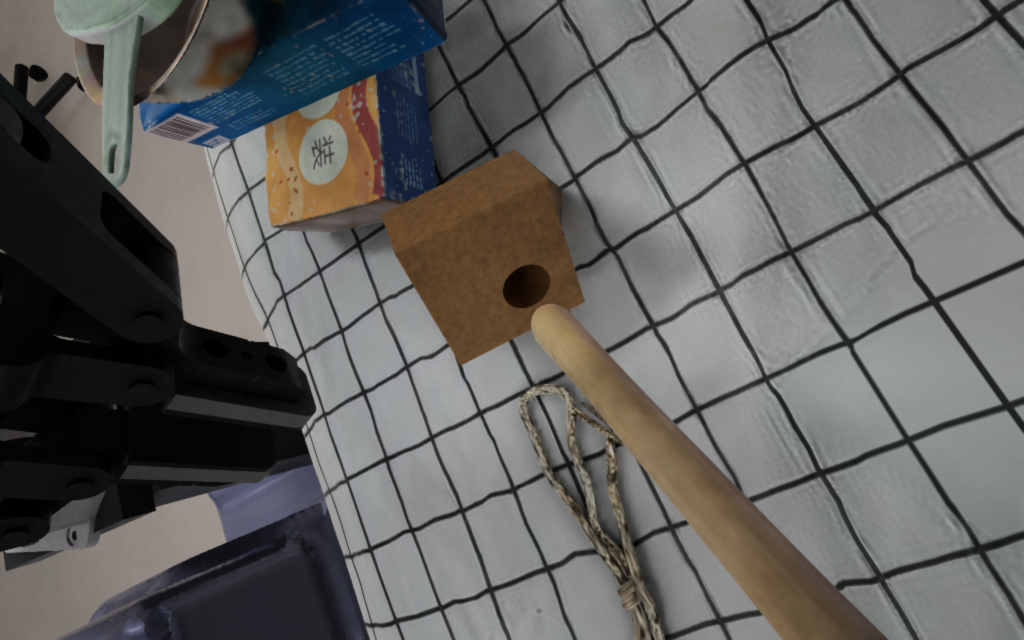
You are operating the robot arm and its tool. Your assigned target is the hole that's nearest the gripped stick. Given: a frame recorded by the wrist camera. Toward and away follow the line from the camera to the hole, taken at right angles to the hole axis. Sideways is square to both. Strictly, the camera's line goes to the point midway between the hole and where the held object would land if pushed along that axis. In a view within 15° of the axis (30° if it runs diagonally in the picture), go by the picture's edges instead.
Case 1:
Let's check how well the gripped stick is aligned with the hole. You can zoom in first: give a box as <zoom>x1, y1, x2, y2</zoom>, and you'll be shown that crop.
<zoom>410, 210, 660, 460</zoom>
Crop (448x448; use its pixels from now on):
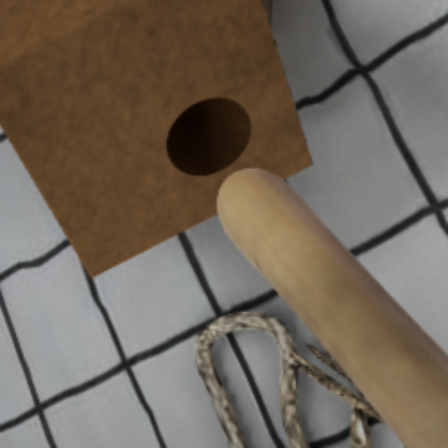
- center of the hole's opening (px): (209, 137)
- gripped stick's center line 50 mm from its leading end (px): (362, 327)
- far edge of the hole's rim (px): (229, 166)
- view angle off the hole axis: 38 degrees
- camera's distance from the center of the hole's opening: 23.5 cm
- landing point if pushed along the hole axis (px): (196, 125)
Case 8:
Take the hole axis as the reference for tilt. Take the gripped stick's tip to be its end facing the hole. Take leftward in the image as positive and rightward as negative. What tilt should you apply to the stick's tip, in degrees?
-5°
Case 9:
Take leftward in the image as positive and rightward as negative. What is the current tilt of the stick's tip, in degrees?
5°
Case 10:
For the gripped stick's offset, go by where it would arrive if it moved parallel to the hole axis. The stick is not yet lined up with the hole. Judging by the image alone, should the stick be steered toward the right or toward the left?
Toward the right
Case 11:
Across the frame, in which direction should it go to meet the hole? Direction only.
right
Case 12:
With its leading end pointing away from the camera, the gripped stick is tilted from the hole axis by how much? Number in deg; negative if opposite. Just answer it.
1
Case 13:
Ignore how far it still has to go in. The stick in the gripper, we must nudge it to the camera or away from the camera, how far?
Away from the camera, 5.7 mm.
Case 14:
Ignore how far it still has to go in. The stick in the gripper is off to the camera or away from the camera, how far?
To the camera, 5.7 mm.
